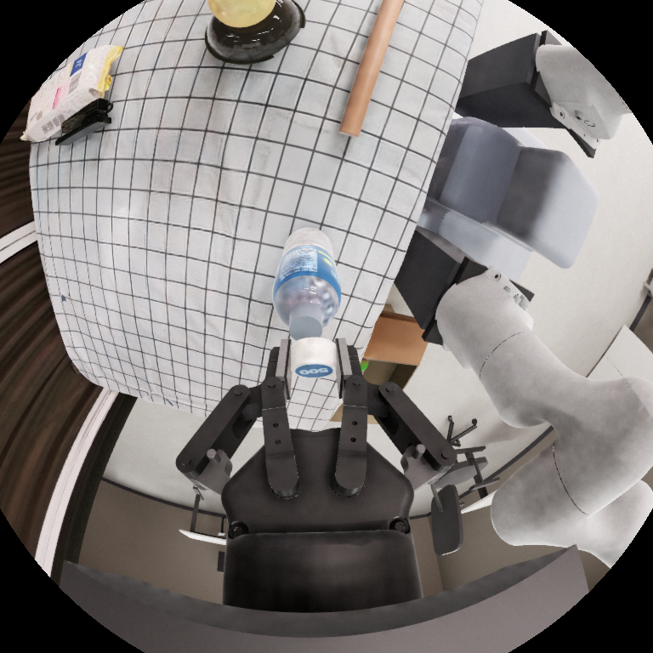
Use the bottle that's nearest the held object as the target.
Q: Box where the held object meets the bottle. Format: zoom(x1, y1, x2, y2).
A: zoom(260, 290, 360, 390)
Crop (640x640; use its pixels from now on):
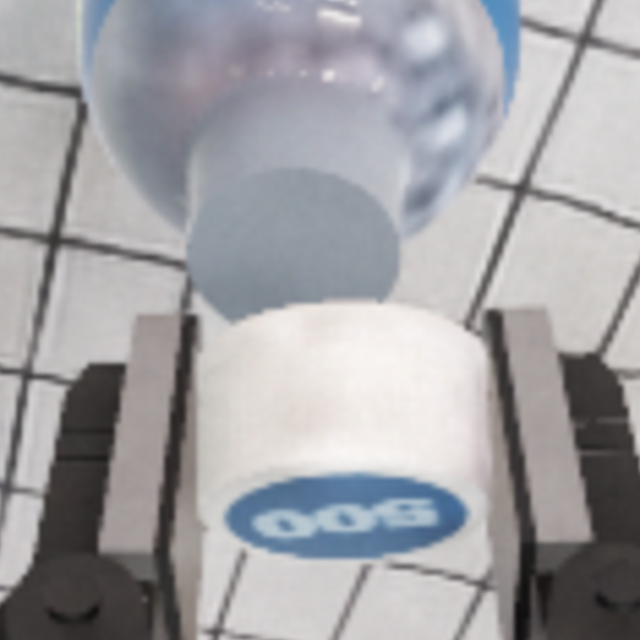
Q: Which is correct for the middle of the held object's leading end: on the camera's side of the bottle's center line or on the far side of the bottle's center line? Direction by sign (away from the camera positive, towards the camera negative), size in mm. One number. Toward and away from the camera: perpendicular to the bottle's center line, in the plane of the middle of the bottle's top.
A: -0.2
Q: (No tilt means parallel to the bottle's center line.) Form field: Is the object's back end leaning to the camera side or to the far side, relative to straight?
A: The back end leans 23.6° to the far side.
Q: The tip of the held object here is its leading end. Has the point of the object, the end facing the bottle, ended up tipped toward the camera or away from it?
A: Toward the camera
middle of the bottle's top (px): (294,257)
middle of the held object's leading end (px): (342,370)
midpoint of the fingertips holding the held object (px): (344,412)
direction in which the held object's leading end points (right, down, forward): [-0.05, -0.86, 0.51]
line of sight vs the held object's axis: 64.0 degrees
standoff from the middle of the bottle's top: 20.6 mm
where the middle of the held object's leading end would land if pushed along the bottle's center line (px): (340,255)
